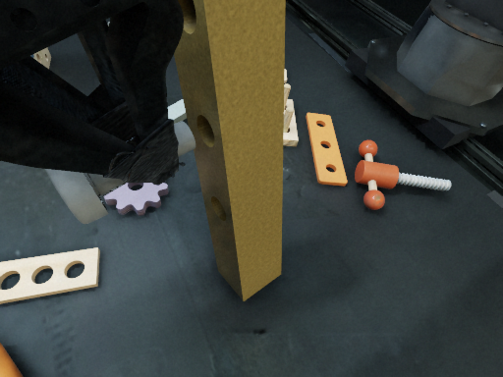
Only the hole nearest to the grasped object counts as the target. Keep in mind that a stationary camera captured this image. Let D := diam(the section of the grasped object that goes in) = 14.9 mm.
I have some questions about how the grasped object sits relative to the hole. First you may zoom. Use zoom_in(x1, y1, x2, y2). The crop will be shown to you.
zoom_in(40, 10, 250, 220)
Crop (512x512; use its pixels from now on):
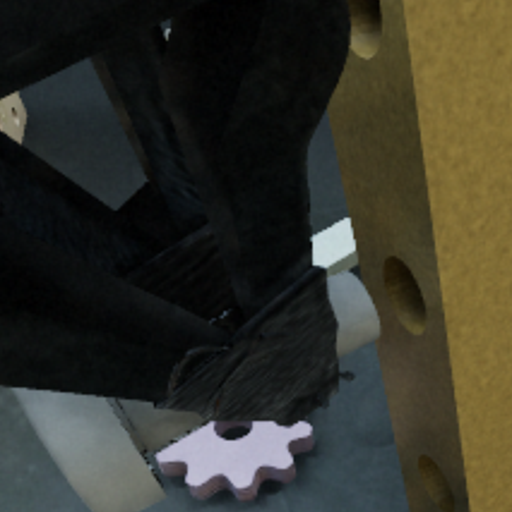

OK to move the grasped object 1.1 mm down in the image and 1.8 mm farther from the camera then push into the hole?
No. That move goes the wrong way. Tilt the grasped object's tail end 3° up in the image and 2° closer to the camera, pivoting on its leading end. Move the grasped object 1.1 mm down in the image and 1.8 mm closer to the camera. Then slide it straight in.

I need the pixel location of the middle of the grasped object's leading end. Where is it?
(362, 305)

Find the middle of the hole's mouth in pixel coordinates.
(404, 296)

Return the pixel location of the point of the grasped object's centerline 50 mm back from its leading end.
(91, 423)

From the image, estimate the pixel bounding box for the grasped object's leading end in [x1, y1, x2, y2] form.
[343, 270, 381, 338]

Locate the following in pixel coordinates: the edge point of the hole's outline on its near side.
(420, 290)

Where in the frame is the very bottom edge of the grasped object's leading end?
(377, 338)

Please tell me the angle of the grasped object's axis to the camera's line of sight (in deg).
72°

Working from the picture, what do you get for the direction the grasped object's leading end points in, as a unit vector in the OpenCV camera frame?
[0.79, -0.46, 0.40]

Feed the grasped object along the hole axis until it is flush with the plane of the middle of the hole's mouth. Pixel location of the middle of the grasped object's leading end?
(398, 291)

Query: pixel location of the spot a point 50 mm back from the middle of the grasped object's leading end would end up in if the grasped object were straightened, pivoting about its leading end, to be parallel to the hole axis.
(81, 407)
